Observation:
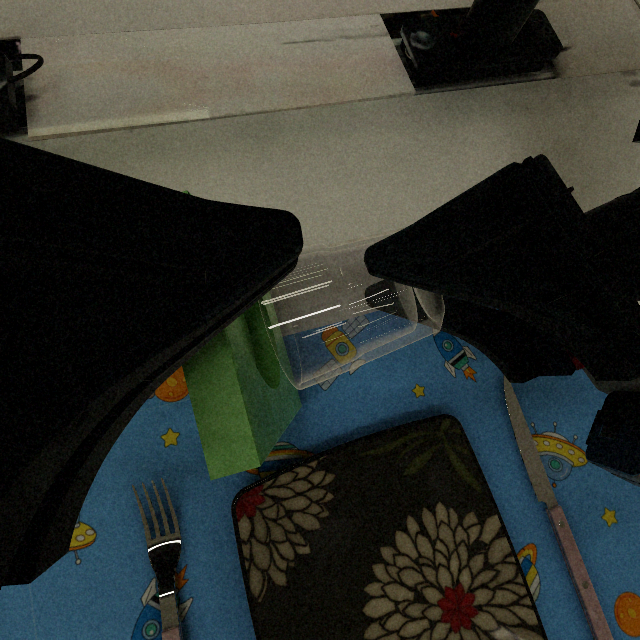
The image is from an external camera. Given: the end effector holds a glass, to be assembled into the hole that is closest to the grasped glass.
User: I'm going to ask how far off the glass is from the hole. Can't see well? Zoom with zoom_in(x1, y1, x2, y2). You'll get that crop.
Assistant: zoom_in(140, 180, 450, 490)
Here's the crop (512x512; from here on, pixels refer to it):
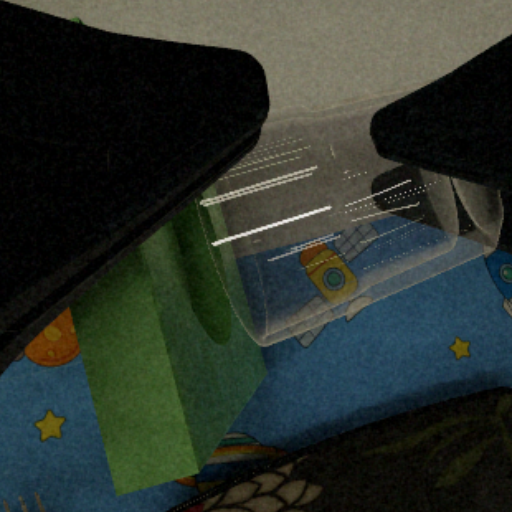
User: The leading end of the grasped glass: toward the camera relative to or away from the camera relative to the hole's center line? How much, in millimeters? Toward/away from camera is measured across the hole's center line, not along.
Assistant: Hard to tell from this view: somewhere between 4.0 mm toward and 8.0 mm away. I'd look again from closer, or from another side.
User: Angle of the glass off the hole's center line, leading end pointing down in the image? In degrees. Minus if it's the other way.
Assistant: +1.3
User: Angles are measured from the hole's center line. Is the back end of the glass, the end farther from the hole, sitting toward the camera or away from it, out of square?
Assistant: Toward the camera
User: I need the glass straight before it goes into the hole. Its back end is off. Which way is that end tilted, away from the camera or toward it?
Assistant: Toward the camera.
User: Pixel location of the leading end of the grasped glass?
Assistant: (231, 238)
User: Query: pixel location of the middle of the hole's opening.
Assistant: (195, 235)
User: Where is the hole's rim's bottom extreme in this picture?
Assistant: (227, 342)
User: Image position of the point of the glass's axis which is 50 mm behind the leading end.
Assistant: (359, 196)
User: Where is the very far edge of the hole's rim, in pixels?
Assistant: (214, 230)
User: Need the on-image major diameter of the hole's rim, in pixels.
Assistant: 228 px
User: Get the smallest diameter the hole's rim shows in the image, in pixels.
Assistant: 50 px
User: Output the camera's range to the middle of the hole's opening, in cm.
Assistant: 22.0 cm
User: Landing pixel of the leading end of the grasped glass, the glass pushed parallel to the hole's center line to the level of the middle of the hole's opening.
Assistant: (197, 248)
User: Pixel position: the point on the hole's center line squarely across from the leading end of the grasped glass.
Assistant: (228, 225)
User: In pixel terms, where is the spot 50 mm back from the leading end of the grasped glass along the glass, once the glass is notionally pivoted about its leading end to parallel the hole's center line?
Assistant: (359, 199)
